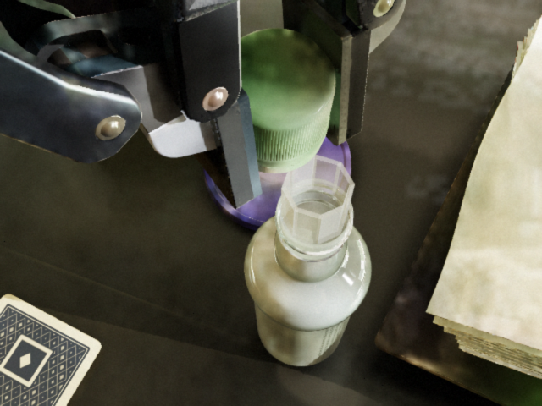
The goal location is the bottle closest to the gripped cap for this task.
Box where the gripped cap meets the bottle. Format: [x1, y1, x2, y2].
[170, 0, 440, 270]
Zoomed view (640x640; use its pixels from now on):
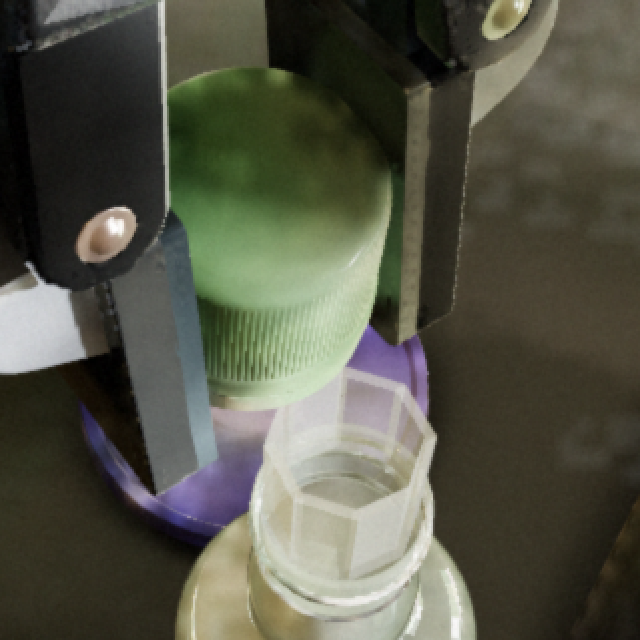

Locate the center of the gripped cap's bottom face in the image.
(244, 302)

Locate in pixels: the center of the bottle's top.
(350, 441)

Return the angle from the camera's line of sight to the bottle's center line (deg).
27°

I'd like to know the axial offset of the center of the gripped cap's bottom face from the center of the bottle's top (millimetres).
27 mm

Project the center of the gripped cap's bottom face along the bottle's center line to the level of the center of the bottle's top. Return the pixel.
(246, 426)

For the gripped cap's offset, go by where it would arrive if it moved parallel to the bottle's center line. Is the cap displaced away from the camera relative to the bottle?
Yes

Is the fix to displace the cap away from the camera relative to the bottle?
No

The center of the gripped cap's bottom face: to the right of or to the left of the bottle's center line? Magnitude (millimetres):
Left, 13 mm

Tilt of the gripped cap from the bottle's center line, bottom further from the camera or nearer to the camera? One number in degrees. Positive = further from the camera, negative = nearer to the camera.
+4

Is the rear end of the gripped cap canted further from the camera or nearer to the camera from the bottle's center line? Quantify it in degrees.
Nearer, 4°

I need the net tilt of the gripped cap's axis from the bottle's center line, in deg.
4°
